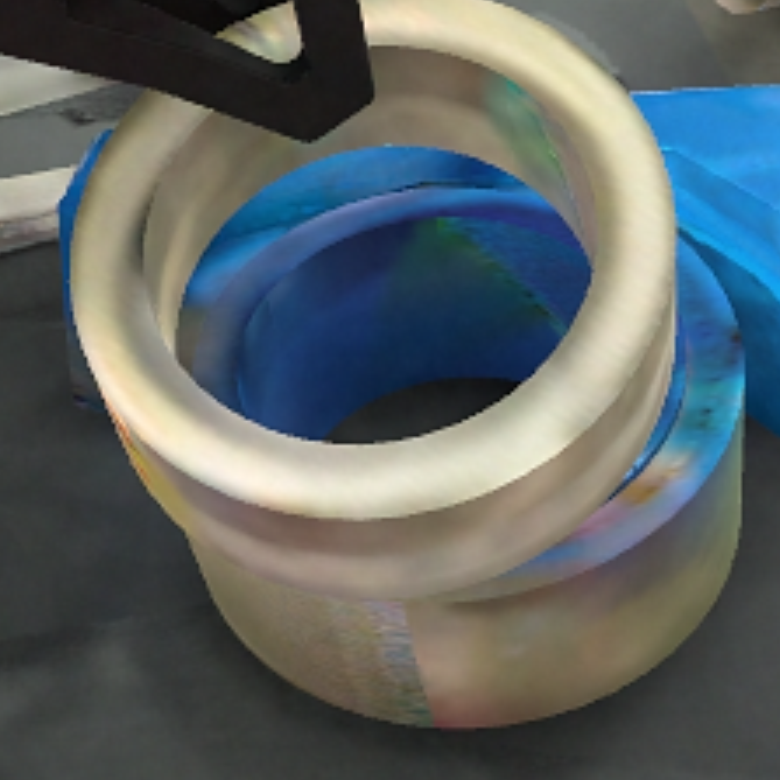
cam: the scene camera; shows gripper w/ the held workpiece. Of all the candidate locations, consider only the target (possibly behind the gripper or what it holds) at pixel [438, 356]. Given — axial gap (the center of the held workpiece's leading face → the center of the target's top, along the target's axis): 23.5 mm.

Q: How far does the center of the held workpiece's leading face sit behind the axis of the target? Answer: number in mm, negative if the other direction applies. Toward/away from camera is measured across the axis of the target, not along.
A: -11.1
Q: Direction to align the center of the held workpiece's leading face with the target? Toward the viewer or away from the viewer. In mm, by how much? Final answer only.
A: 11.1 mm away
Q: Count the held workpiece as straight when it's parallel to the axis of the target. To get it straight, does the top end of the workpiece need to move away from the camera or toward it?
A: Away
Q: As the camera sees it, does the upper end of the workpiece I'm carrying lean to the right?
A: No
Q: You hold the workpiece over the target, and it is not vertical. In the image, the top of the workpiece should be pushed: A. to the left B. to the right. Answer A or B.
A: B
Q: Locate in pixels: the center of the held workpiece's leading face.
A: (385, 327)
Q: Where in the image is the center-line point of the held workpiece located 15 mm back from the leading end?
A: (375, 279)
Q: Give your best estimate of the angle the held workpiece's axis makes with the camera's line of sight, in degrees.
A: 32.0
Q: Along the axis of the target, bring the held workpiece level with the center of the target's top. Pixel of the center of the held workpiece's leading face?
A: (393, 409)
